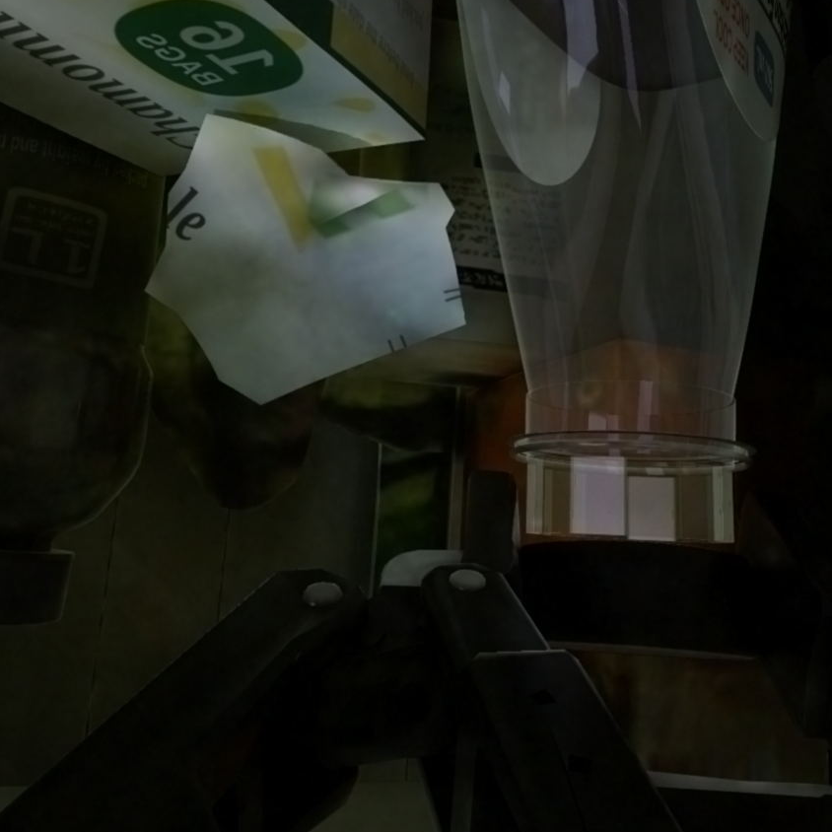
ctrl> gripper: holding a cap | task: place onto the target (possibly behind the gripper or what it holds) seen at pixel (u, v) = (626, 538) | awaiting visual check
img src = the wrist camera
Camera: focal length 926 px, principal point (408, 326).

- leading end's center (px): (628, 555)
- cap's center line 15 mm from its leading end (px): (630, 649)
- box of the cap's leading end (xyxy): [514, 539, 749, 568]
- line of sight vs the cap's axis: 83°
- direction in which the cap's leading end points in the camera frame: [0.06, -0.94, 0.34]
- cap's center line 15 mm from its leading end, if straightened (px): (627, 649)
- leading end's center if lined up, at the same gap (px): (626, 555)
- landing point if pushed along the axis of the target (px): (628, 539)
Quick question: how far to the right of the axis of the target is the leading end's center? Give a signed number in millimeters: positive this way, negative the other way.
0.3
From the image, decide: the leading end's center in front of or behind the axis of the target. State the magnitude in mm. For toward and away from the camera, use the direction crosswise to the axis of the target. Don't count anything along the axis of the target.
Hard to tell from this view: somewhere between 10.0 mm in front and 18.0 mm behind. I'd look again from closer, or from another side.
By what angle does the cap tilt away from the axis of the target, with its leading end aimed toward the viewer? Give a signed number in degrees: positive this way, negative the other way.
-6
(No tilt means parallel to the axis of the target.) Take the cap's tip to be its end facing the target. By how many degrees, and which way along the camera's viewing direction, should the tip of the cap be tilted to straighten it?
6° toward the camera
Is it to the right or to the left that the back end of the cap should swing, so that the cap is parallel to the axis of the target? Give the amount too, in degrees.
left, 2°
